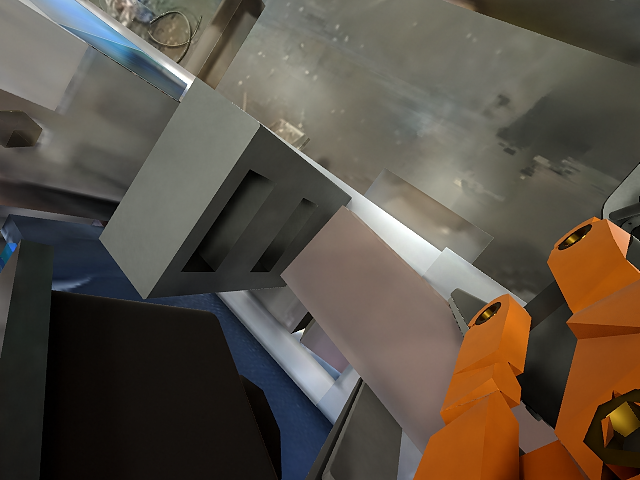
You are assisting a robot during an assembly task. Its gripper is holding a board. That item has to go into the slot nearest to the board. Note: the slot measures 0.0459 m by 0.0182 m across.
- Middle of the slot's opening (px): (285, 237)
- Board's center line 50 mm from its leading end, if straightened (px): (399, 314)
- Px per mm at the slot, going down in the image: 1.9

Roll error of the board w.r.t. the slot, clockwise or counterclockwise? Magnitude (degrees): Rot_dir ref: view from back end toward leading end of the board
0°
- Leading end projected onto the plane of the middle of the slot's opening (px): (295, 224)
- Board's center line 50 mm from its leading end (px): (391, 323)

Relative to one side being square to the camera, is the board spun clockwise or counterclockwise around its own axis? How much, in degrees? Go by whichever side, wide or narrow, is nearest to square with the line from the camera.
Counterclockwise, 14°
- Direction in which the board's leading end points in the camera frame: [-0.62, -0.67, 0.40]
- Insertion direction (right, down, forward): [-0.71, -0.61, 0.36]

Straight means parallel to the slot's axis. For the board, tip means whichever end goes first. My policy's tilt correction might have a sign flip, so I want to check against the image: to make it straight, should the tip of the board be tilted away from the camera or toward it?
The tip should be tilted toward the camera.

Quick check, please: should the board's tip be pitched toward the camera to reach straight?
Yes

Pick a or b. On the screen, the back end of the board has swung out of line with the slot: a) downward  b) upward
a
